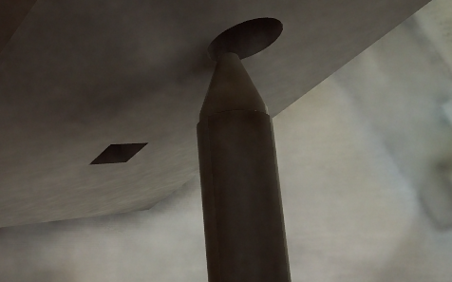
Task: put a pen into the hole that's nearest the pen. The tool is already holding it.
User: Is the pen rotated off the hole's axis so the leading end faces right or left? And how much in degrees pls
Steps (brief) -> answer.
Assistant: Leading end at [227, 54]
30 mm back along its center line: [245, 233]
If it were straight, that would be at [293, 224]
The difference has a component of 48.3 px left
At about 6.66 px/mm, that's 48.3 / 6.66 = 7.3 mm
Its back end leans asin(7.3 / 30) = 14° that way, so its leading end points right
So: 14° right
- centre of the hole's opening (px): [244, 40]
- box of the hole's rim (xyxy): [206, 17, 282, 62]
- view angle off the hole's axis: 65°
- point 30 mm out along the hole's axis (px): [312, 208]
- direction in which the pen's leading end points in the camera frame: [-0.07, -0.94, 0.33]
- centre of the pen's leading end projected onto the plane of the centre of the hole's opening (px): [225, 47]
